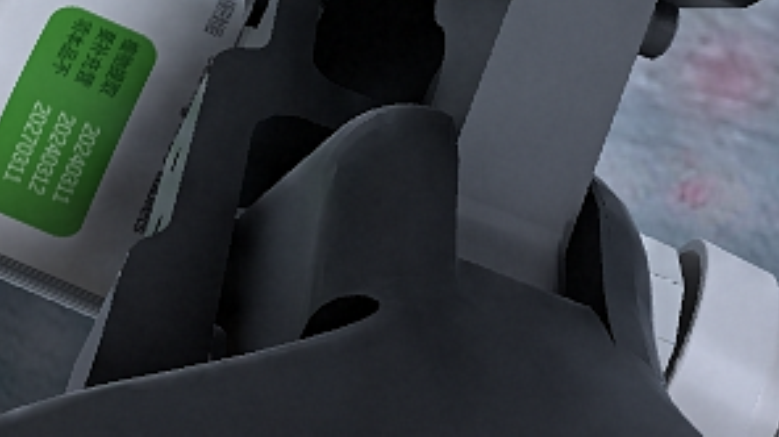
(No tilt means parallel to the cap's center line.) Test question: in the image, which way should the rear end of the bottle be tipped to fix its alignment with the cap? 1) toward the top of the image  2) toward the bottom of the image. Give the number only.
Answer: 1
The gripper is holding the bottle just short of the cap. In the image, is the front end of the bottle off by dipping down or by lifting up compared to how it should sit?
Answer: up
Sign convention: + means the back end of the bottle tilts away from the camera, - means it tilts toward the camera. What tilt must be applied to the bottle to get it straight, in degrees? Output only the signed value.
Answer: +8
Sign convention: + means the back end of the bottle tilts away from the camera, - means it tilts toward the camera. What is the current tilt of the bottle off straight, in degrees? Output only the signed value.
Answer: -8
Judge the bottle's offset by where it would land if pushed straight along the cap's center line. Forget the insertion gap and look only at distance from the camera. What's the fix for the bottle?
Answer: Move it away from the camera.
